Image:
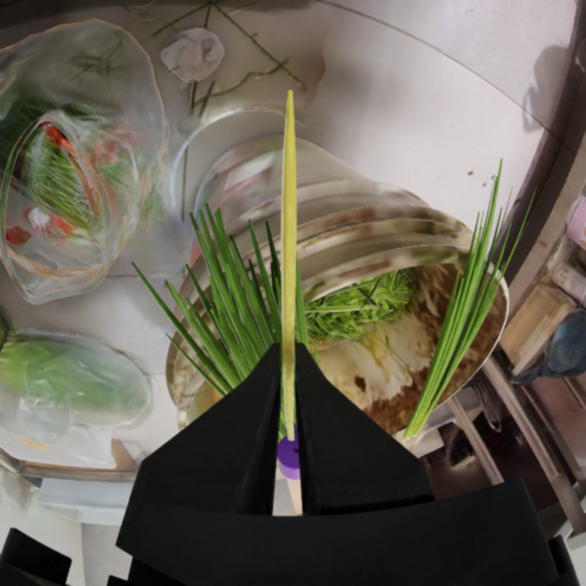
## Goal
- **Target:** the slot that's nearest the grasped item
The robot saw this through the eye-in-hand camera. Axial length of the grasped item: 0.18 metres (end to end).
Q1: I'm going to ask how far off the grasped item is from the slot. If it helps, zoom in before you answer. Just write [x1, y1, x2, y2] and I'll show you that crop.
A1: [220, 400, 320, 500]
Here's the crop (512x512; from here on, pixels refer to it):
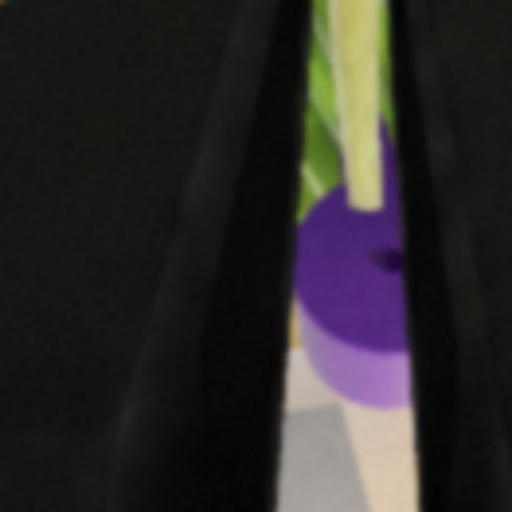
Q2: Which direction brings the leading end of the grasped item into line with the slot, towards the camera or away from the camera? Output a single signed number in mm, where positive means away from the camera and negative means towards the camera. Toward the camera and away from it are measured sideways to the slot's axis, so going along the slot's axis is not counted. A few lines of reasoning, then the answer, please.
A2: Leading end at (366, 209), slot at (390, 260)
Gap along the axis ≈ 5.0 mm
Pushed straight in, it lands at (366, 222)
Its miss has a component of 37.5 px away from the camera
Scale that way ≈ 7.31 px/mm
Offset = 37.5 / 7.31 = 5.1 mm
So: -5.1
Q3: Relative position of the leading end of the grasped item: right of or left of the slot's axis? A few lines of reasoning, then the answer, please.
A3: Leading end at (366, 209), slot at (390, 260)
Gap along the axis ≈ 5.0 mm
Pushed straight in, it lands at (366, 222)
Its miss has a component of 23.9 px left
Scale that way ≈ 8.09 px/mm
Offset = 23.9 / 8.09 = 3.0 mm
So: Left
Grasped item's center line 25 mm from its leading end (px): (366, 127)
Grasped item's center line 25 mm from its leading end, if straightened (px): (364, 131)
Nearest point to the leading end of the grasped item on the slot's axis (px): (390, 247)
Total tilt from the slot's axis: 1°
